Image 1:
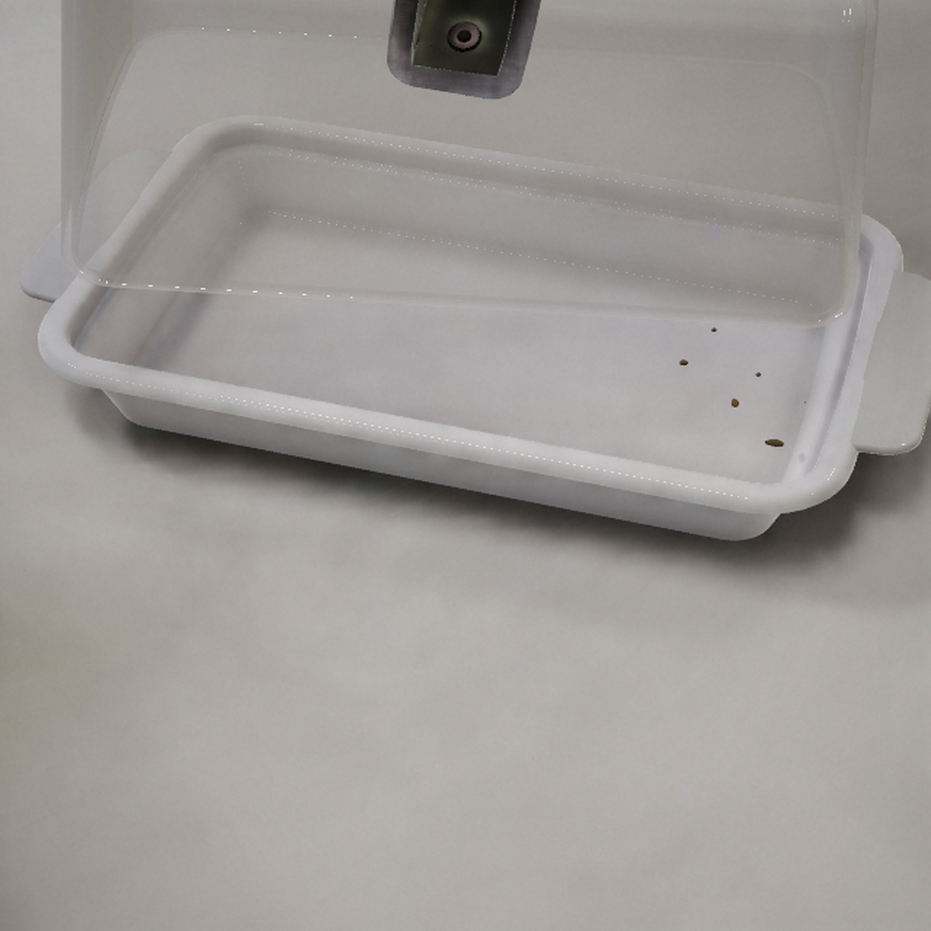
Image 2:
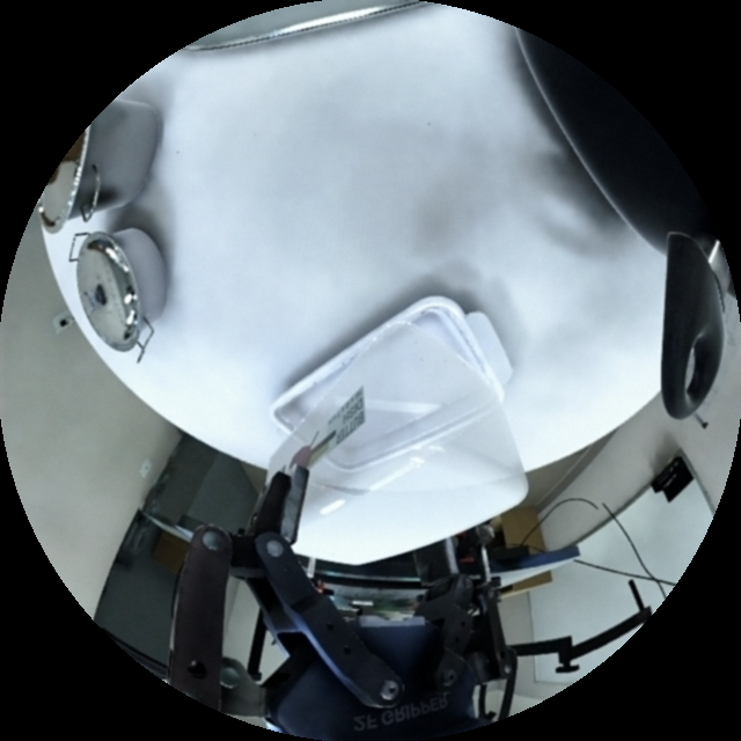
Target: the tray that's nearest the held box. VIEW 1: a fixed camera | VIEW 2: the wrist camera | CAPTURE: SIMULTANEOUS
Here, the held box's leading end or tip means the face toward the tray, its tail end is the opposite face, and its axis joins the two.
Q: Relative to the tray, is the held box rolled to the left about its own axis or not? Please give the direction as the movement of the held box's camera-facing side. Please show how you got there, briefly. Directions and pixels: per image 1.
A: Across its leading end, its midline runs from (83, 144) to (851, 189)
Matched to the tray, that would run from (110, 93) to (847, 245)
So it's rolled about 14° to the right
So: no
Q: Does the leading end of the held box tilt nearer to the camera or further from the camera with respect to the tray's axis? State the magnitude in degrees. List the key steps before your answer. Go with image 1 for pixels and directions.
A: Leading end at (466, 167)
10 mm back along its center line: (468, 123)
If it were straight, that would be at (466, 121)
The difference has a component of 1.8 px nearer to the camera
At about 2.72 px/mm, that's 1.8 / 2.72 = 0.7 mm
Its tail end leans asin(0.7 / 10) = 4° that way, so its leading end points further from the camera
So: further, 4 degrees
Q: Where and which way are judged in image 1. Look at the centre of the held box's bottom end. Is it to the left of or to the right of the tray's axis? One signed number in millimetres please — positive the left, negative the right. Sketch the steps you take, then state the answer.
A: Leading end at (466, 167), tray at (481, 282)
Gap along the axis ≈ 24.8 mm
Pushed straight in, it lands at (466, 273)
Its miss has a component of 14.8 px to the left
Scale that way ≈ 5.0 px/mm
Offset = 14.8 / 5.0 = 3.0 mm
So: 3.0
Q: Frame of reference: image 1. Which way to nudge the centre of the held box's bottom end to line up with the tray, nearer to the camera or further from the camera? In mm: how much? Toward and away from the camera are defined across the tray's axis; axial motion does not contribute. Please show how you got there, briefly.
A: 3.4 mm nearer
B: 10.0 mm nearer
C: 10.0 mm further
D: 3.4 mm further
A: Image 1: leading end at (466, 167), tray at (481, 282)
Image 2: leading end at (372, 439), tray at (381, 411)
Let g be the gap along the axis, d the offset away from image 1's camera, and s the offset to the right in image 1
s ≈ -3.0 mm
In image 1 it looks 22.2 mm out along the axis: 0.82 g + 0.57 d = 22.2
In image 2 it looks 17.7 mm out along the axis: 0.7 g - 0.41 d - 0.59 s = 17.7
Solving: g = 24.7 mm, d = 3.4 mm
So: A
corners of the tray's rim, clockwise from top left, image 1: (215, 115), (889, 223), (817, 493), (39, 346)
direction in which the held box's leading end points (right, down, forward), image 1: [-0.03, 0.72, 0.69]
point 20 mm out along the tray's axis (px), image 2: (379, 433)
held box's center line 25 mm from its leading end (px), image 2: (373, 473)
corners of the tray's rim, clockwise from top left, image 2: (267, 414), (444, 298), (503, 402), (344, 472)
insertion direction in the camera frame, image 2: [0.07, -0.57, 0.82]
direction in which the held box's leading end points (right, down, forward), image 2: [-0.01, -0.58, 0.81]
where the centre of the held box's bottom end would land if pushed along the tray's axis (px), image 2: (374, 412)
